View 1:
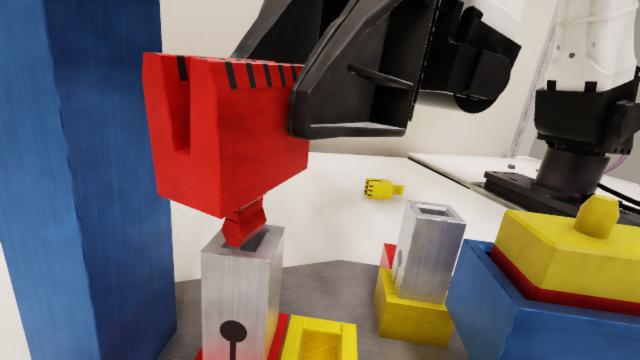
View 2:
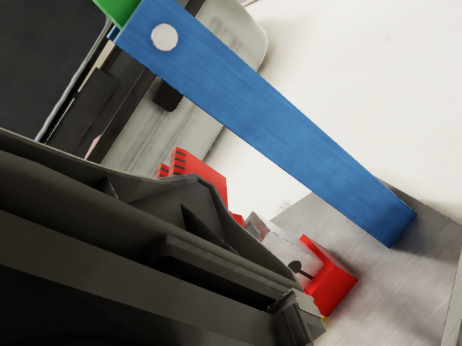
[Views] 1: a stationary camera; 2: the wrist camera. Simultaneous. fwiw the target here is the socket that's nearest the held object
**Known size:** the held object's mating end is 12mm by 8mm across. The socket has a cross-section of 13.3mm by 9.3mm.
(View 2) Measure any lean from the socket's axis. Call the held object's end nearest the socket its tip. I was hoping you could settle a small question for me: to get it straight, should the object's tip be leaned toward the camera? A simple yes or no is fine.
No
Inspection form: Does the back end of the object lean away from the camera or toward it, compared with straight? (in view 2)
The back end leans 5° away from the camera.
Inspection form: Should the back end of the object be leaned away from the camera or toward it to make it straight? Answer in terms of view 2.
The back end should be leaned 5° toward the camera.
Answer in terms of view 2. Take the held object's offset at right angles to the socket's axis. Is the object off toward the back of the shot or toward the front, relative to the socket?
Toward the back
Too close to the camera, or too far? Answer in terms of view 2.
Too far.
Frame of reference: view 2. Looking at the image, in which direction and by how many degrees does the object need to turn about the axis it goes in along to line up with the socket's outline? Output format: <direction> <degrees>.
counterclockwise 20
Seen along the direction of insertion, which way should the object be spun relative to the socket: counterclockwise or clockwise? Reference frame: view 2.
It should be spun counterclockwise.
